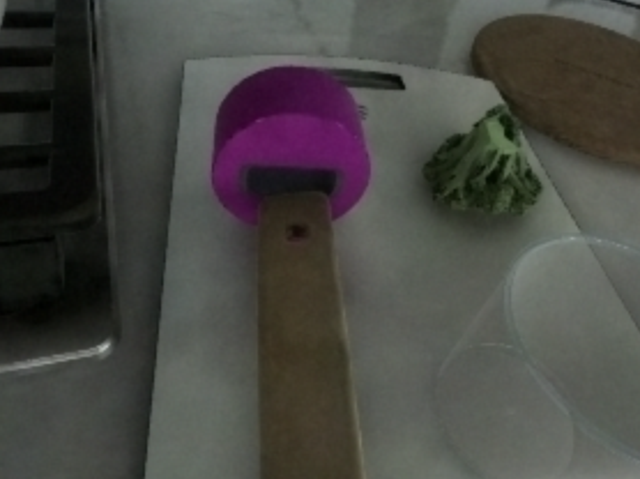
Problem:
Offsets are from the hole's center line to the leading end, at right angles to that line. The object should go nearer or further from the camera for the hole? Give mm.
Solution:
Nearer, 7.4 mm.
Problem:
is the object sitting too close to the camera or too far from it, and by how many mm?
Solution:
too far from the camera, 7.4 mm
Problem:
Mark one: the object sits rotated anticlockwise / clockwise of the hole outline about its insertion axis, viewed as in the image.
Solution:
anticlockwise
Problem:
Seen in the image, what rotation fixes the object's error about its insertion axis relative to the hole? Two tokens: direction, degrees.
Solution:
clockwise 13
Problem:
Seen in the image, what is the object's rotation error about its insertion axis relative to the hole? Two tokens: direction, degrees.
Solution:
anticlockwise 13
